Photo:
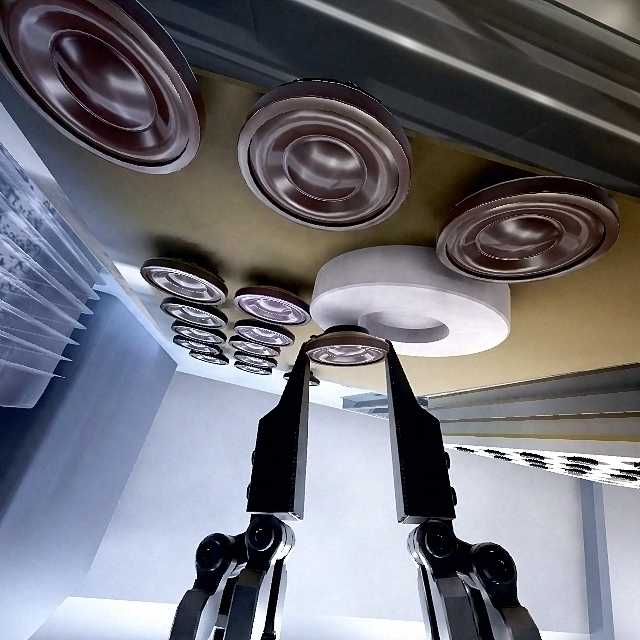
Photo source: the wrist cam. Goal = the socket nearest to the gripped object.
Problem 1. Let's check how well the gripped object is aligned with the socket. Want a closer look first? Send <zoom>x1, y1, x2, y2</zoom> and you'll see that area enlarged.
<zoom>200, 160, 510, 470</zoom>
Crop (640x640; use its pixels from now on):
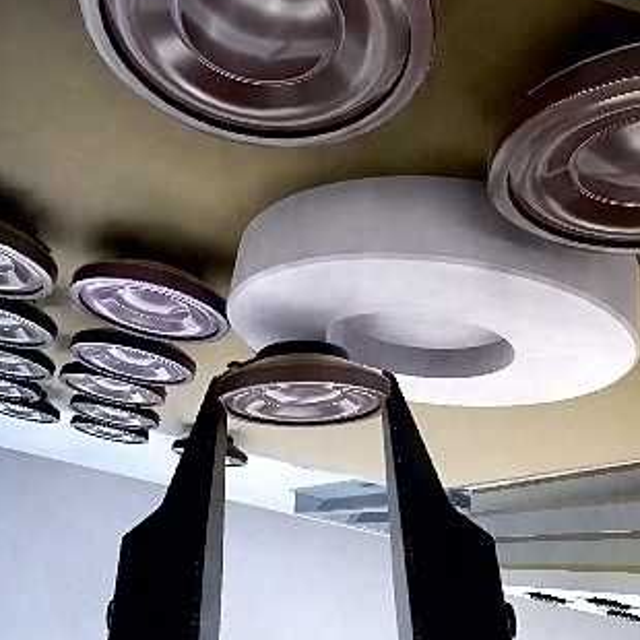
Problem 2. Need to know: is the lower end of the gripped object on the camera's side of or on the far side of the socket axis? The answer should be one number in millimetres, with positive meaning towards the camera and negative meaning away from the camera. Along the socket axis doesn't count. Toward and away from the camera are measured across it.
-7
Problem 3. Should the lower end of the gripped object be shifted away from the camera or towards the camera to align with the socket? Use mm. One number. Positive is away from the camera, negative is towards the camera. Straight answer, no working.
-7
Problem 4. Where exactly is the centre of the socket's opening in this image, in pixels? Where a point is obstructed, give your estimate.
(417, 348)
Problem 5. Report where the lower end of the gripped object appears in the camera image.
(302, 354)
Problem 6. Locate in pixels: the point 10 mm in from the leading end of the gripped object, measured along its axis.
(302, 405)
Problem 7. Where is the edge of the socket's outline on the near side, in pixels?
(430, 313)
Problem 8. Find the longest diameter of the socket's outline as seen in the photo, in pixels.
190
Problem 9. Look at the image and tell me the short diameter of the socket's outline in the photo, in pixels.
64
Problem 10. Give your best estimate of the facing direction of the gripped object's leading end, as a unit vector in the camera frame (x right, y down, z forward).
[0.01, -0.93, 0.36]
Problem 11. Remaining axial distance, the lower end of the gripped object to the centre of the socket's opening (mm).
2 mm
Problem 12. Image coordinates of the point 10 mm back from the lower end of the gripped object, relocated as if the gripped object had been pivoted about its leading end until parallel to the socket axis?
(293, 404)
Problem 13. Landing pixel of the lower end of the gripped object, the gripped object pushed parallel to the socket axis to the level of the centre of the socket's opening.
(303, 344)
